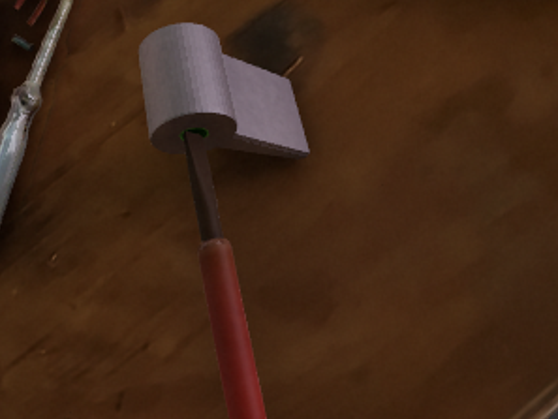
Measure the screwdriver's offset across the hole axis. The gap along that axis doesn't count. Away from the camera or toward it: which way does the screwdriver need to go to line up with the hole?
away
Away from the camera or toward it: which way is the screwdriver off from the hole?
toward
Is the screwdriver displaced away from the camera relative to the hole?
No
